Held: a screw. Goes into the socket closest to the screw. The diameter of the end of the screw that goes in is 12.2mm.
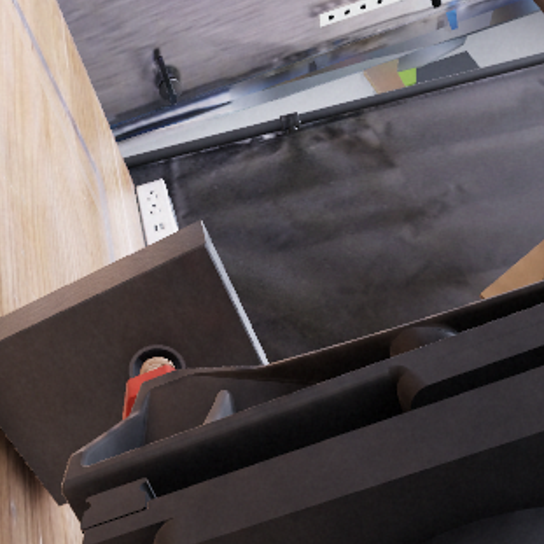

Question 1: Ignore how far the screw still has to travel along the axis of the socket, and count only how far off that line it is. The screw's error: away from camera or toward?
Toward the camera.
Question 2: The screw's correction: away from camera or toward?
Away from the camera.
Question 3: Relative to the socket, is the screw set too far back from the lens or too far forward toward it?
Too far forward toward the lens, 3.2 mm.
